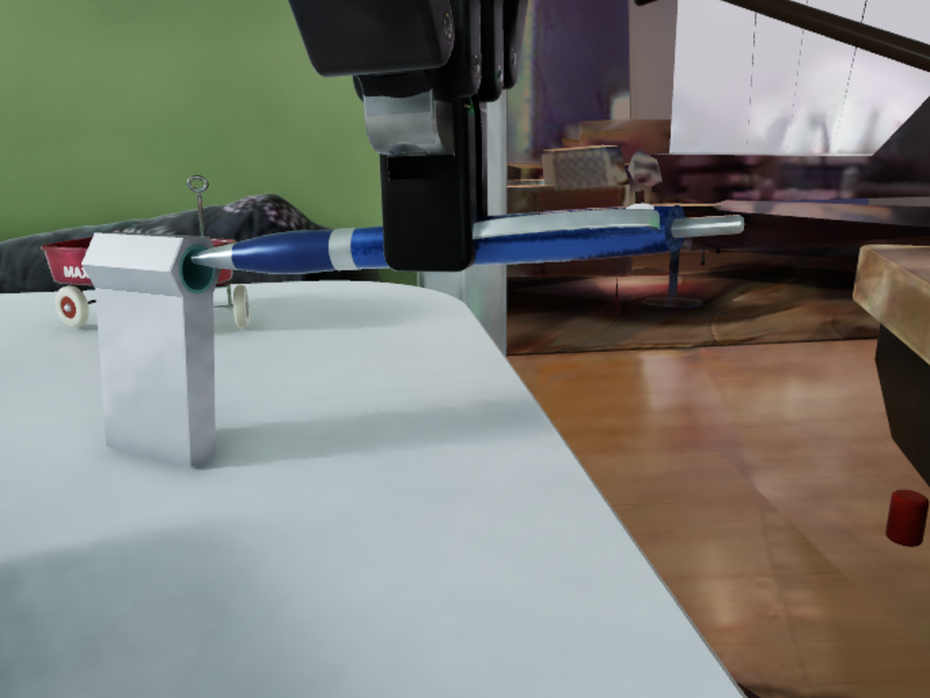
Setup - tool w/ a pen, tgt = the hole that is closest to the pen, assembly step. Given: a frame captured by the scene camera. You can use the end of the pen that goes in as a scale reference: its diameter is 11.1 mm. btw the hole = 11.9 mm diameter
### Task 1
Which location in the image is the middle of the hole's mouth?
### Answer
(197, 269)
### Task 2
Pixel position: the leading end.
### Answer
(193, 259)
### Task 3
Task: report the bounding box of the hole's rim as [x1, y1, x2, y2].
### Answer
[182, 248, 212, 290]
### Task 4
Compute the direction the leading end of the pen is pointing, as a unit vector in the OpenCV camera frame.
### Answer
[-0.94, 0.02, 0.35]
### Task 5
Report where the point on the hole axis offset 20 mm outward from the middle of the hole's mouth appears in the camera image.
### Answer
(252, 273)
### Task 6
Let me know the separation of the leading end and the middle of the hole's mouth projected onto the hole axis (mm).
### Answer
0.5 mm
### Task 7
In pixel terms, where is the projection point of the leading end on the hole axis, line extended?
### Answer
(199, 269)
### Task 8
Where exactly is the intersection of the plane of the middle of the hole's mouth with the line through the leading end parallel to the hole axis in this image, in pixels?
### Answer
(192, 259)
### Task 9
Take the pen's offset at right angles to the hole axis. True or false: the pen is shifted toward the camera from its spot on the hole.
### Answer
True
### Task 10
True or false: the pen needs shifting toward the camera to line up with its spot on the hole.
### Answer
False
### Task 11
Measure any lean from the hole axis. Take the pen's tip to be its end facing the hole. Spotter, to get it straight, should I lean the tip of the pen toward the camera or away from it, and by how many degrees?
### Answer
Away from the camera, 7.4°
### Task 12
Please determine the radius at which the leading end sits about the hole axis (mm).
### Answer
3.6 mm
